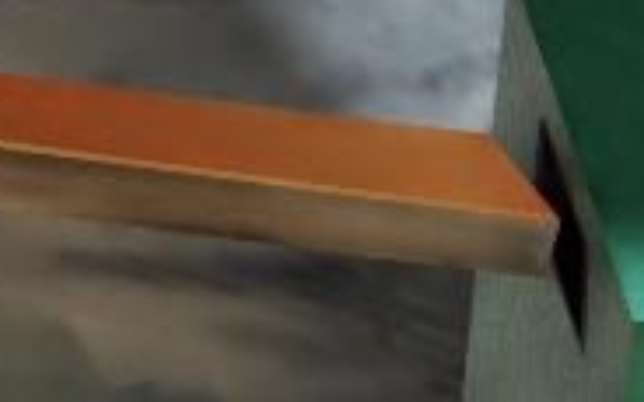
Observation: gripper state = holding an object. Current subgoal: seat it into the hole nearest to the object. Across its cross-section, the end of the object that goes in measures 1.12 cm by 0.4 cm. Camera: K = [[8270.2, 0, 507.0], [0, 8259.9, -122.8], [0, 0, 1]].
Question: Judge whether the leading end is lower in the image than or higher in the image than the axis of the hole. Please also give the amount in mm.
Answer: Higher, 2.3 mm

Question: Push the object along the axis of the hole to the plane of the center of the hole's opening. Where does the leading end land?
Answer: (561, 201)

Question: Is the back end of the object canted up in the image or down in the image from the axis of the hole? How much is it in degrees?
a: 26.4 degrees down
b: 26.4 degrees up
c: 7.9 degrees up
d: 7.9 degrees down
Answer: c

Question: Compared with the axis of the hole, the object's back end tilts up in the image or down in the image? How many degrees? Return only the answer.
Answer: Up, 7.9 degrees

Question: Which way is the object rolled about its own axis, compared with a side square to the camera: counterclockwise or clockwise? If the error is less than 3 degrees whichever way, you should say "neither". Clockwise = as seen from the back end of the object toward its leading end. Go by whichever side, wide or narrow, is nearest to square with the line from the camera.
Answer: Clockwise

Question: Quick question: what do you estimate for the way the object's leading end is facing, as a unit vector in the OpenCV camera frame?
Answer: [0.76, 0.11, 0.64]

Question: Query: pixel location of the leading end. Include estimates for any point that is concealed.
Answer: (517, 204)

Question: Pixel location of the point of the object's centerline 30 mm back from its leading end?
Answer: (164, 163)

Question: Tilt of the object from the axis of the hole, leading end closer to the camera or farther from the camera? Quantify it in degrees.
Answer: Farther, 27.9 degrees

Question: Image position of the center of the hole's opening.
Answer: (562, 235)

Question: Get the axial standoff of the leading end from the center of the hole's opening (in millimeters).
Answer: 3.1 mm
